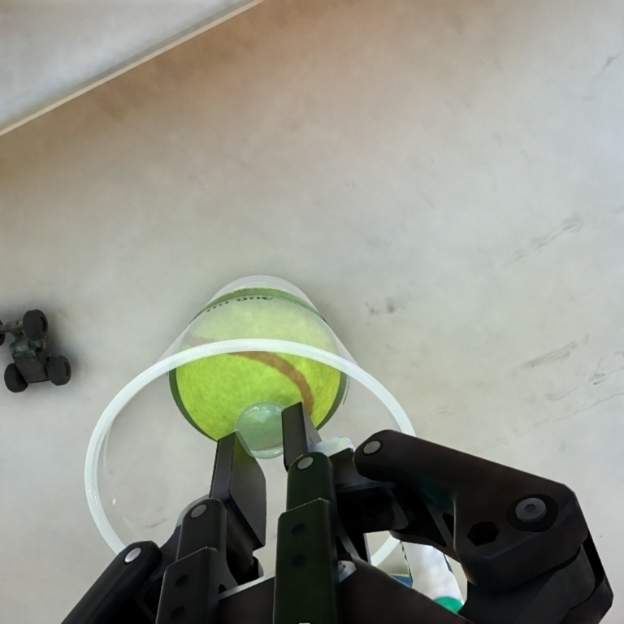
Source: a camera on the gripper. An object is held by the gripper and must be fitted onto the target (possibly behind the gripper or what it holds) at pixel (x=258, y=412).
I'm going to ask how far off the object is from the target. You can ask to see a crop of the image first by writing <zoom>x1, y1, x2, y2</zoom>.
<zoom>200, 350, 300, 450</zoom>
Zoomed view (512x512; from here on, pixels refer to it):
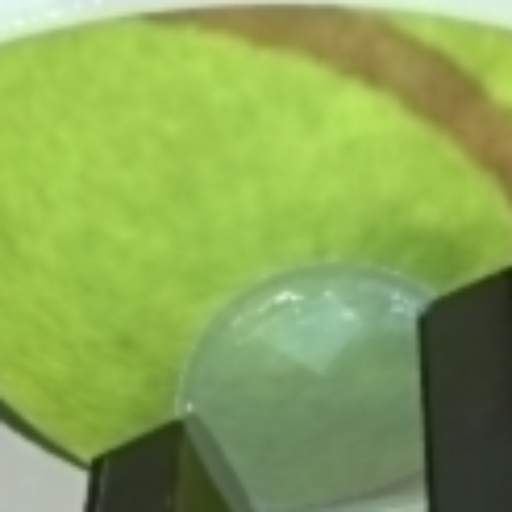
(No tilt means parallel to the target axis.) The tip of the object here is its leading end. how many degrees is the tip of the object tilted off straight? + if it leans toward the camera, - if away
-7°
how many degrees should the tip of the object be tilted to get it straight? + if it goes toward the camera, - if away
+7°
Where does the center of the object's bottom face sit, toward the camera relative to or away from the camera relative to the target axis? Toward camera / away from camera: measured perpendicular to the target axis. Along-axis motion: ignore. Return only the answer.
Away
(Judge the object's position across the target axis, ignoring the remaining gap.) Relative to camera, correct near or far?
Near
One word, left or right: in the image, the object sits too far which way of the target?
right
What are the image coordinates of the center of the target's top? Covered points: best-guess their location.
[298, 321]
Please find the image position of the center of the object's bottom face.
[336, 389]
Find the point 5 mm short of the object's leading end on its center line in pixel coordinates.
[335, 425]
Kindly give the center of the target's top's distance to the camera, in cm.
20.7 cm
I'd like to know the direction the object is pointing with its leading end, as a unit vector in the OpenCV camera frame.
[-0.07, -0.28, 0.96]
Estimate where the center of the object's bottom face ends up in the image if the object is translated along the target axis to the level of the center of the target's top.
[336, 342]
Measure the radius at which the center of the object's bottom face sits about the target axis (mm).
3 mm
